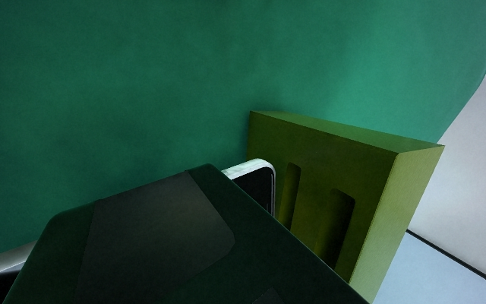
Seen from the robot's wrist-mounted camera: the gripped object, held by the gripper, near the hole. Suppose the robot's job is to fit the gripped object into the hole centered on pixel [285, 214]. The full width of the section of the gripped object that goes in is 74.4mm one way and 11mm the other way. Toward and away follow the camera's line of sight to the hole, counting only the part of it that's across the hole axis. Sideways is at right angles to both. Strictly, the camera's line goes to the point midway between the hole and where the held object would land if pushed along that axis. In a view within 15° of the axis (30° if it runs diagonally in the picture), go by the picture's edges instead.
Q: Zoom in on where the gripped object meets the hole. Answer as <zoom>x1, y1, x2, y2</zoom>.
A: <zoom>150, 74, 380, 304</zoom>
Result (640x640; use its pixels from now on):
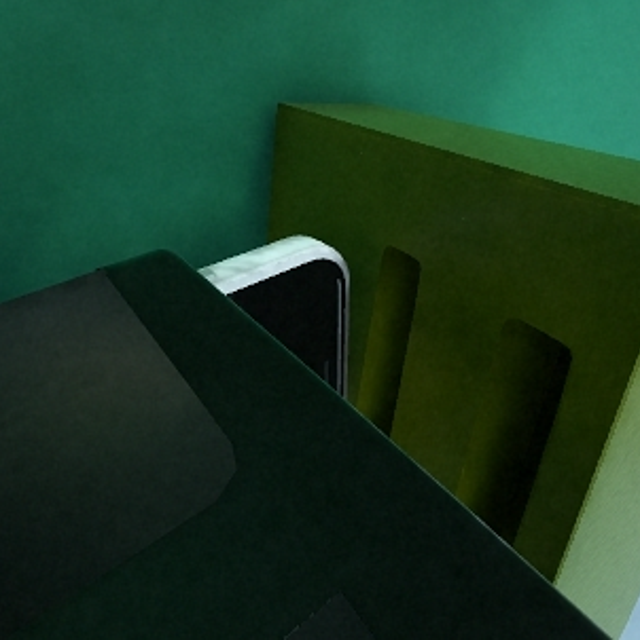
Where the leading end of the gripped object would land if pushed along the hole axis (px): [355, 349]
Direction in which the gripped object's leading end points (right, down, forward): [0.83, -0.27, 0.48]

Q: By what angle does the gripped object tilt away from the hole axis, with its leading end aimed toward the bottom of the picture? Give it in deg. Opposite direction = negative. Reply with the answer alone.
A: -11.8
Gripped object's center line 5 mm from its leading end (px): [322, 361]

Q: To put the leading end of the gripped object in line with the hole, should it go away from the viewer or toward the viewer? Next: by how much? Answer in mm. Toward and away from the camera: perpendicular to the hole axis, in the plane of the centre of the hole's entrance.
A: Toward, 4 mm

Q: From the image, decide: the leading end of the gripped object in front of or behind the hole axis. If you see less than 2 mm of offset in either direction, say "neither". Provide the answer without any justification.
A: Behind
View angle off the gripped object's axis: 58.9 degrees
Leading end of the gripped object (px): [337, 354]
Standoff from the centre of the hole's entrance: 6 mm
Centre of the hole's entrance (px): [377, 391]
